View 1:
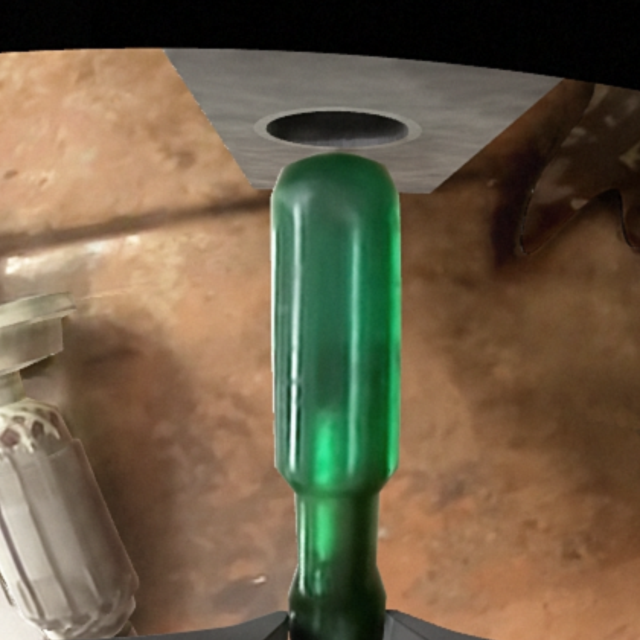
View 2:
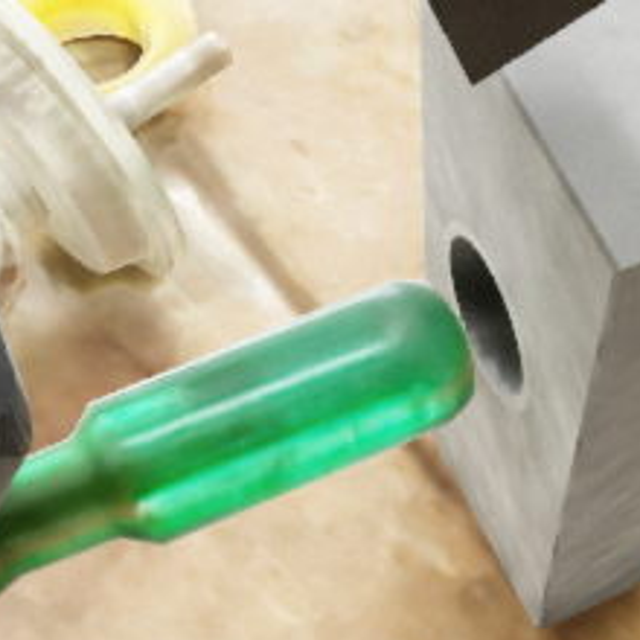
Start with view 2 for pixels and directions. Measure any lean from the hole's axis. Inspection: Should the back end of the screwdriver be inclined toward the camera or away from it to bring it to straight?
The back end should be inclined 2.1° away from the camera.
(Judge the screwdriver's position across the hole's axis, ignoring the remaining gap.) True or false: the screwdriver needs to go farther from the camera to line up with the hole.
False
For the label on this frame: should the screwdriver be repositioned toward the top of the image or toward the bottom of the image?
Top
